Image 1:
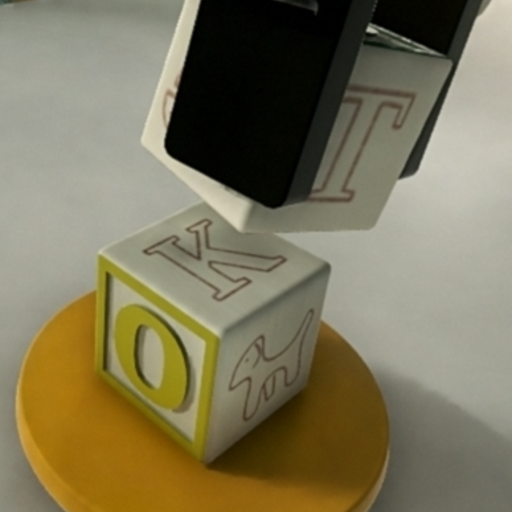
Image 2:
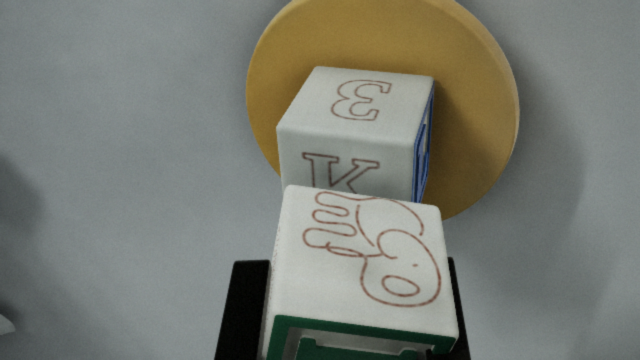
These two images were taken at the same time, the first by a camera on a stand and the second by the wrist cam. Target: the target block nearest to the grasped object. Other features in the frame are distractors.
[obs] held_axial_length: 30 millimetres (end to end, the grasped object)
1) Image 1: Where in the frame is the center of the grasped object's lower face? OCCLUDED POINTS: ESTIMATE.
(253, 187)
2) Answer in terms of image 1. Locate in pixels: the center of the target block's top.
(214, 255)
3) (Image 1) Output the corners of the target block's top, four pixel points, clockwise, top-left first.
(94, 248), (208, 193), (336, 262), (222, 337)
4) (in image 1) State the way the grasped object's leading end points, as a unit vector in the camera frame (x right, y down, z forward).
[-0.27, 0.88, 0.39]
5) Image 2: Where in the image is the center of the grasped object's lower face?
(348, 244)
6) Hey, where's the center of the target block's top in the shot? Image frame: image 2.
(343, 191)
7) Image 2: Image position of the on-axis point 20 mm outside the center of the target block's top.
(318, 251)
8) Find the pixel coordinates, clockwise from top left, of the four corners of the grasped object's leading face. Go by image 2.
(286, 180), (441, 203), (401, 298), (267, 280)
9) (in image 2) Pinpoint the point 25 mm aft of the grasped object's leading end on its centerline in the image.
(348, 349)
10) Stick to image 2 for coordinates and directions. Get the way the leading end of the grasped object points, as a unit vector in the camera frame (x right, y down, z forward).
[0.03, -0.66, 0.75]
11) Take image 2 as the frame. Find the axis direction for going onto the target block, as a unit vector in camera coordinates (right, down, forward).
[0.28, -0.58, 0.77]
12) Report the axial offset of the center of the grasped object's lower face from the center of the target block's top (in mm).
13.7 mm
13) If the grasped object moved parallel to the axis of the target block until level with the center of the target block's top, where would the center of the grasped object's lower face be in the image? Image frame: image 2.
(363, 204)
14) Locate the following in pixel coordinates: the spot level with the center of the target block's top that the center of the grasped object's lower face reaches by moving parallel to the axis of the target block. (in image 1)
(243, 253)
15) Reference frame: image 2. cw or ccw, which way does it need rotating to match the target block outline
ccw
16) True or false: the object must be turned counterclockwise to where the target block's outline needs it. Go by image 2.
True
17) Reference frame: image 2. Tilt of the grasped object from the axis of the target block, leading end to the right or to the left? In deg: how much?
left, 15°
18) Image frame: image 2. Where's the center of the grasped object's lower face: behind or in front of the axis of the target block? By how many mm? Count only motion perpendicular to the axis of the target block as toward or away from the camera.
behind, 1.4 mm
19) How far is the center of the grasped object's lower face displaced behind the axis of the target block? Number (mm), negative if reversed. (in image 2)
1.4
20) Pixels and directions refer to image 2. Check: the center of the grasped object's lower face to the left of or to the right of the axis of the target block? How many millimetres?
right, 5.2 mm
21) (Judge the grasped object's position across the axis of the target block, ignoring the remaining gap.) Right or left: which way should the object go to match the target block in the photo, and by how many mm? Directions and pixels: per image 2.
Left, 5.2 mm
